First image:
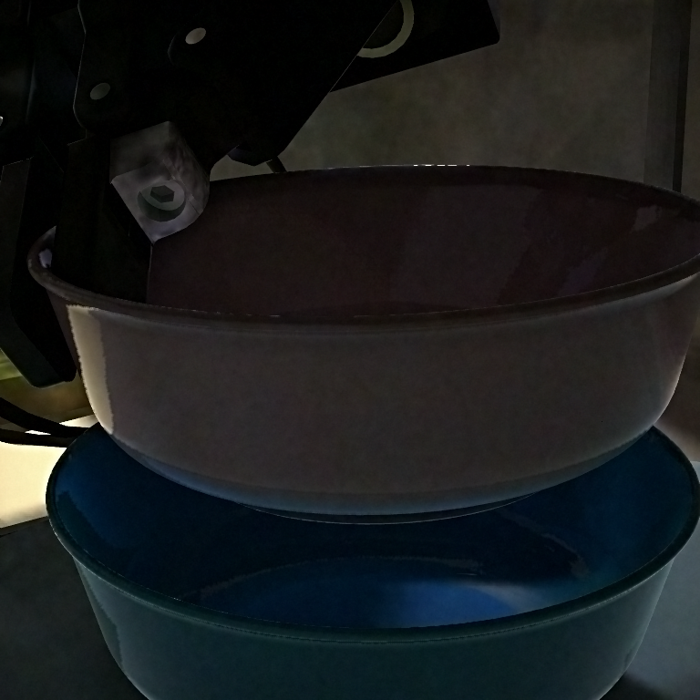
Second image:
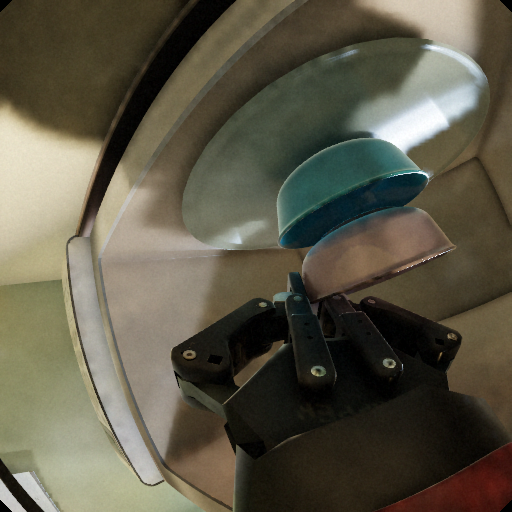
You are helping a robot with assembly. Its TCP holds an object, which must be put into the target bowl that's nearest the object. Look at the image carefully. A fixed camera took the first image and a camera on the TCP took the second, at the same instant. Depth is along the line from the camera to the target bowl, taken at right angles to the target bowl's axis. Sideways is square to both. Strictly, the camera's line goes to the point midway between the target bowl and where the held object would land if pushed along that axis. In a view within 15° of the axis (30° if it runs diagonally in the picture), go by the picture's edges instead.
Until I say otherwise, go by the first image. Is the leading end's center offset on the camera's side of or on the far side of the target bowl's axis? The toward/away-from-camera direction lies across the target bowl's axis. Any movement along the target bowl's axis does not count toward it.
Camera's side

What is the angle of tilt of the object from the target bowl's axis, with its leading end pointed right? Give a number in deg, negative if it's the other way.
2.4

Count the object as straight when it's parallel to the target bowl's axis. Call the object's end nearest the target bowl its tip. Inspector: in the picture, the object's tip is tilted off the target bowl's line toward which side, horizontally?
Right

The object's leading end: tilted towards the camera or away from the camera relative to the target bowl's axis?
Towards

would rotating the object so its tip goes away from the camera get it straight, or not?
yes
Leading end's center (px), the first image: (385, 456)
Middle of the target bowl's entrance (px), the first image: (372, 473)
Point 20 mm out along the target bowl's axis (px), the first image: (372, 369)
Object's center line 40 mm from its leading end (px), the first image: (377, 231)
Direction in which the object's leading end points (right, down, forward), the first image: [0.04, 0.96, 0.28]
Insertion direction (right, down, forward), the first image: [0.00, 0.94, 0.35]
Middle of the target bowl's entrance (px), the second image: (356, 216)
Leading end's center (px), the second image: (360, 228)
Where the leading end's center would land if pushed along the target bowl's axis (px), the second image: (356, 219)
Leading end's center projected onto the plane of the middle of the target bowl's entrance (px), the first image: (385, 493)

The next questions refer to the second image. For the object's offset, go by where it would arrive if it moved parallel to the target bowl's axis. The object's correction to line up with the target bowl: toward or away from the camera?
Toward

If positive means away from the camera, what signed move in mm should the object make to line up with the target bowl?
-8.6 mm
